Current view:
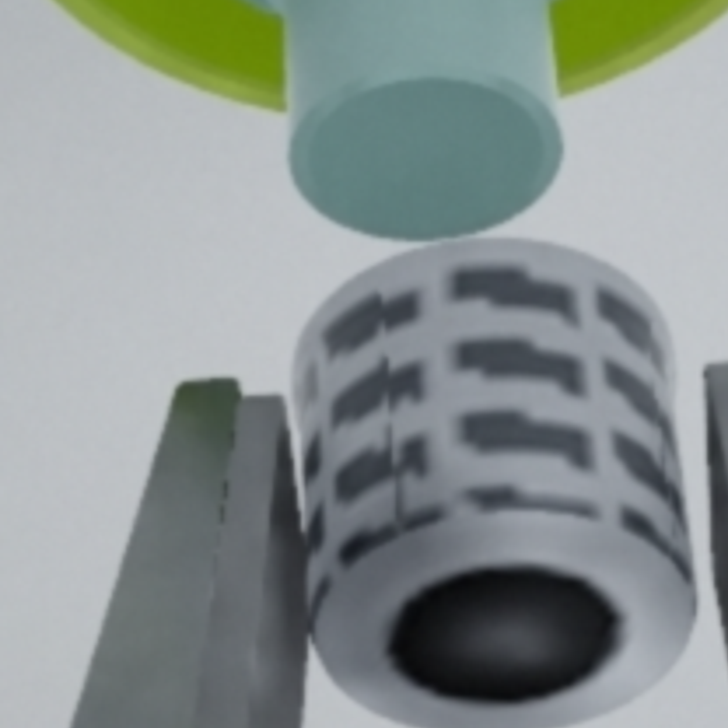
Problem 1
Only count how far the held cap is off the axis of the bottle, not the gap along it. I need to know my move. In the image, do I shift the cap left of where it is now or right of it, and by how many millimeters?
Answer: Left of it, 3 mm
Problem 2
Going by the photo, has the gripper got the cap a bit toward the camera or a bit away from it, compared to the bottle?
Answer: A bit away from the camera, 6 mm.
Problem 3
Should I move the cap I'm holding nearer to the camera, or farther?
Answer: I should move it nearer.
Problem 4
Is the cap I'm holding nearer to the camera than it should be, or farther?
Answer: It's farther than it should be.
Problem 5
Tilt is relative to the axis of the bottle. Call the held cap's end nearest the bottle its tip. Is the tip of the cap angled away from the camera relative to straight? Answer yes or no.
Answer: yes
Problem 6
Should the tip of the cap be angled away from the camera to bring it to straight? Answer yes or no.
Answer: no
